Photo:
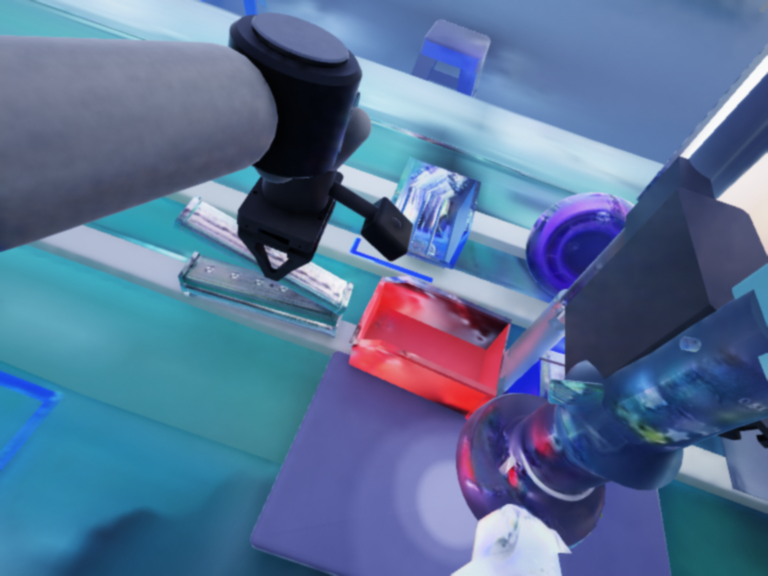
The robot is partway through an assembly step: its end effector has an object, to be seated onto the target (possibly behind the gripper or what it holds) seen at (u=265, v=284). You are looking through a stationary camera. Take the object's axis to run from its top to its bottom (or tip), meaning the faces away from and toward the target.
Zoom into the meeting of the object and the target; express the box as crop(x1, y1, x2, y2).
crop(80, 70, 370, 360)
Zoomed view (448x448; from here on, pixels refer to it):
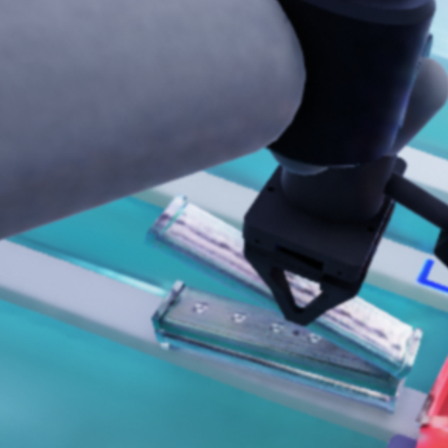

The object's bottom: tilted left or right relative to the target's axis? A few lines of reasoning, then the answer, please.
Bottom at x=291, y=295
10 mm back along its center line: x=296, y=287
If it were straight, that would be at x=291, y=286
The difference has a component of 5.2 px right
At about 1.55 px/mm, that's 5.2 / 1.55 = 3.4 mm
Its top leans asin(3.4 / 10) = 20° that way, so its bottom points left
=> left

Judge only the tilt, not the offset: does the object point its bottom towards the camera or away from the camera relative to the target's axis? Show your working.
Bottom at x=291, y=295
10 mm back along its center line: x=296, y=287
If it were straight, that would be at x=291, y=286
The difference has a component of 1.0 px towards the camera
At about 1.14 px/mm, that's 1.0 / 1.14 = 0.9 mm
Its top leans asin(0.9 / 10) = 5° that way, so its bottom points away from the camera
=> away

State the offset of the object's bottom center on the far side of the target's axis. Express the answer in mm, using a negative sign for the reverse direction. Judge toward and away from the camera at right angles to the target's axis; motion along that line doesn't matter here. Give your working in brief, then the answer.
Bottom at x=291, y=295, target at x=286, y=331
Gap along the axis ≈ 55.6 mm
Pushed straight on, it lands at x=292, y=344
Its miss has a component of 12.3 px towards the camera
Scale that way ≈ 1.07 px/mm
Offset = 12.3 / 1.07 = 11.5 mm
=> -11.5

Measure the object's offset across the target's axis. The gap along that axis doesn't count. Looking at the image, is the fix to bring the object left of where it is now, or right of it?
The fix is to bring it left.

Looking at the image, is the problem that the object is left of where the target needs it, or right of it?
It's right of it.

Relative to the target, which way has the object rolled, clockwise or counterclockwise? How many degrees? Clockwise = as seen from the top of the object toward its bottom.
0°
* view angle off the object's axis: 39°
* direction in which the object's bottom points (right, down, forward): [-0.53, 0.50, 0.69]
